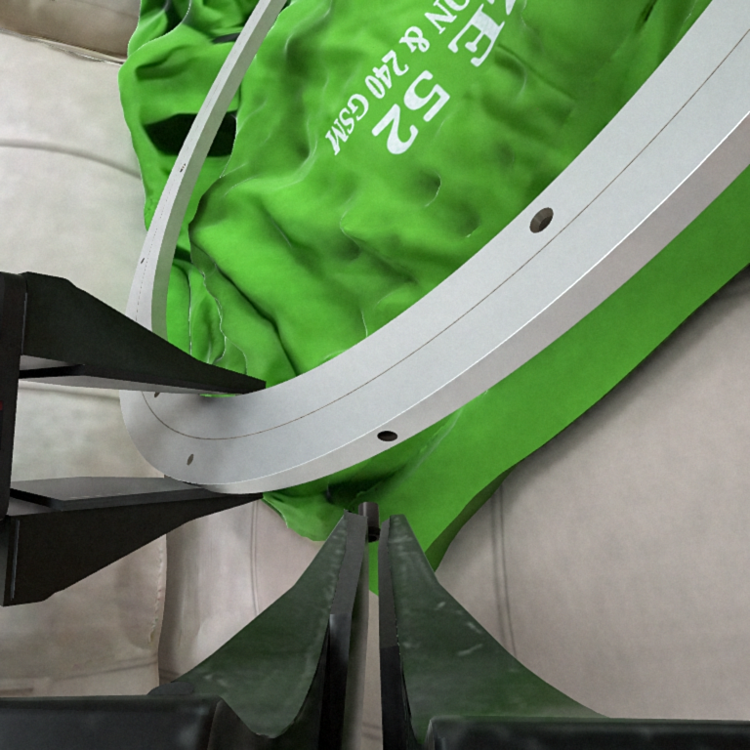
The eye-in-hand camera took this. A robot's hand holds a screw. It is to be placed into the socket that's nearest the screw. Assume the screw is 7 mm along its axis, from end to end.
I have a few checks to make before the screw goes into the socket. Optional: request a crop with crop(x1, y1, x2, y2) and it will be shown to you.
crop(270, 410, 430, 570)
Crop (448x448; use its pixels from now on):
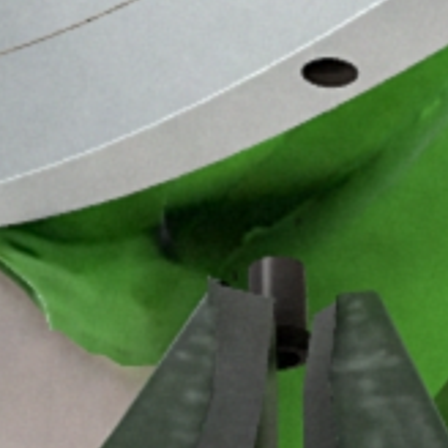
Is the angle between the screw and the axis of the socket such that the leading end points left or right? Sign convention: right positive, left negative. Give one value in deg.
-5
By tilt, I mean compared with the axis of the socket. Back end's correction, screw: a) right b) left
b
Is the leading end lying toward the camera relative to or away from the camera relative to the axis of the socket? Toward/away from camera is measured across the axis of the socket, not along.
Away
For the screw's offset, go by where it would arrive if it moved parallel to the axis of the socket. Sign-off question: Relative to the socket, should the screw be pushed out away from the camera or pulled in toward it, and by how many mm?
In toward the camera, 1.7 mm
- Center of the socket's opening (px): (330, 72)
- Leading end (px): (276, 269)
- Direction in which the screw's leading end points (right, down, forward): [-0.04, -0.81, 0.59]
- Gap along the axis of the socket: 16.0 mm
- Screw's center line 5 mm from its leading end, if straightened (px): (273, 332)
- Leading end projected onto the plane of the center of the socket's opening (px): (286, 82)
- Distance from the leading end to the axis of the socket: 3.7 mm
